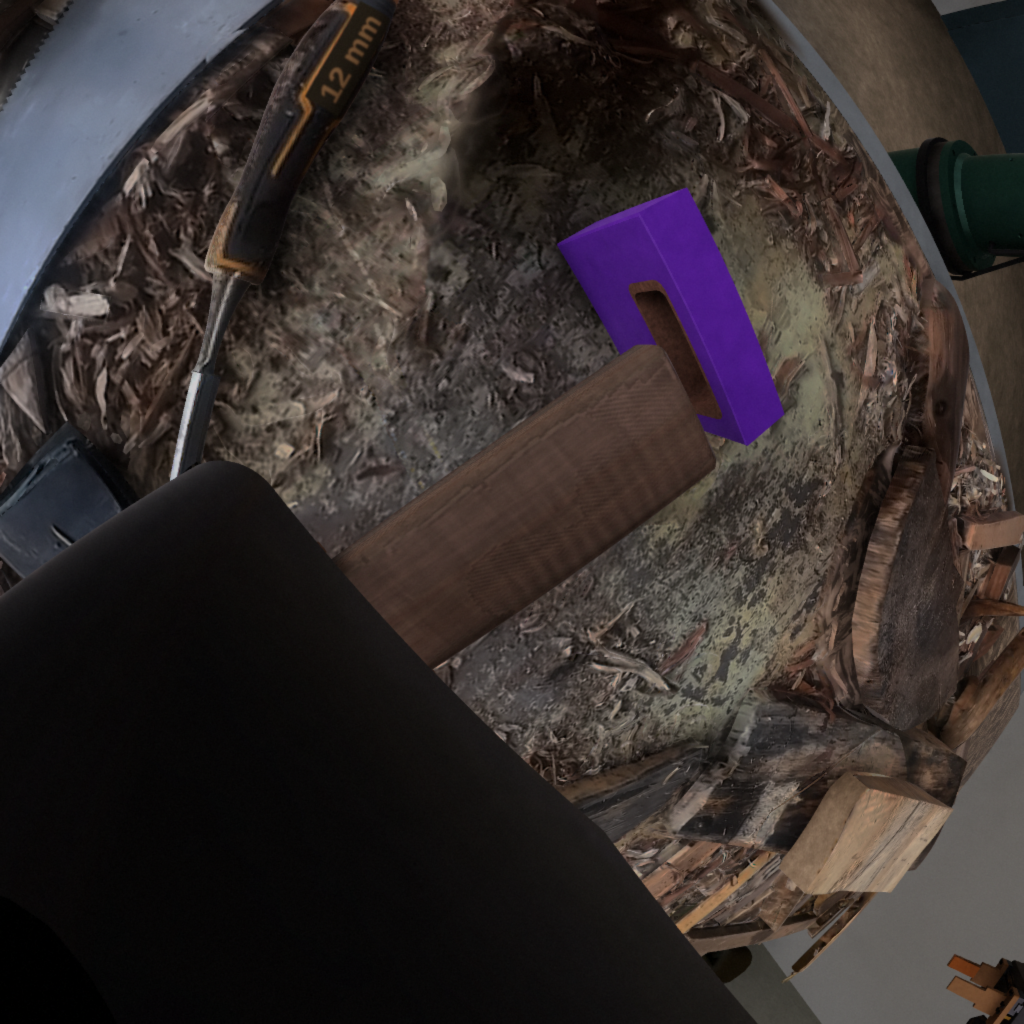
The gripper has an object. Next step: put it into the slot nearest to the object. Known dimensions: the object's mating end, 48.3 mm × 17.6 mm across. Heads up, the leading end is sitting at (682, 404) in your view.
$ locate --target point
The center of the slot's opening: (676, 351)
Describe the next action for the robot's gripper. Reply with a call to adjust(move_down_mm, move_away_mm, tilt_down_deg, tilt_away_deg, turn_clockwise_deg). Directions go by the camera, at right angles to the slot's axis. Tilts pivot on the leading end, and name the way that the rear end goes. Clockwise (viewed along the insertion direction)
adjust(-16.0, 18.3, 1, -1, 2)

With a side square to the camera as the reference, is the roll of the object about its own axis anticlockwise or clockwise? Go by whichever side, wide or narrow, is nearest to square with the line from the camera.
Clockwise
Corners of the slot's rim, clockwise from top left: (631, 292), (662, 289), (719, 412), (687, 403)
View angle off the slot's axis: 62°
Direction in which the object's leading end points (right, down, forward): [0.82, -0.58, 0.02]
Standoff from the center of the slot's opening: 19.9 mm
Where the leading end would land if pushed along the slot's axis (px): (722, 373)
